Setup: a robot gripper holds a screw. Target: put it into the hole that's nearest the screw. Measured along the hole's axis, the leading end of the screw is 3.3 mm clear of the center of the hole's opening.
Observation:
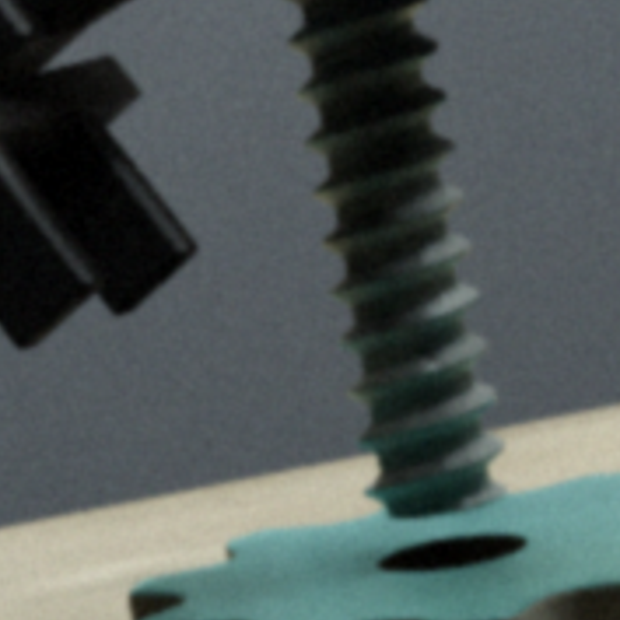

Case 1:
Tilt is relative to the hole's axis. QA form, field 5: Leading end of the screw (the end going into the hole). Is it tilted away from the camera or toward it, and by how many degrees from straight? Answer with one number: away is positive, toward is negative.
-4°
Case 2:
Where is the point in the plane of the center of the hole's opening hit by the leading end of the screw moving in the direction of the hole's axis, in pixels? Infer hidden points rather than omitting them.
(449, 548)
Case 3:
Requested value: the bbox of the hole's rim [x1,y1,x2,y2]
[377, 533, 526, 571]
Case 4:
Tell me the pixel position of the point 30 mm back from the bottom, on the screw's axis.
(381, 137)
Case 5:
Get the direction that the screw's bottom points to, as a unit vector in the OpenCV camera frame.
[0.17, 0.98, 0.09]
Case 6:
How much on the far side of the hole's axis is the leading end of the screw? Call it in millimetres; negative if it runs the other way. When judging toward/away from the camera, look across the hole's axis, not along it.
+1.8
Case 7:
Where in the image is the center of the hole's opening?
(452, 552)
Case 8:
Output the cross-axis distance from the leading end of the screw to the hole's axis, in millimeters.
1.8 mm
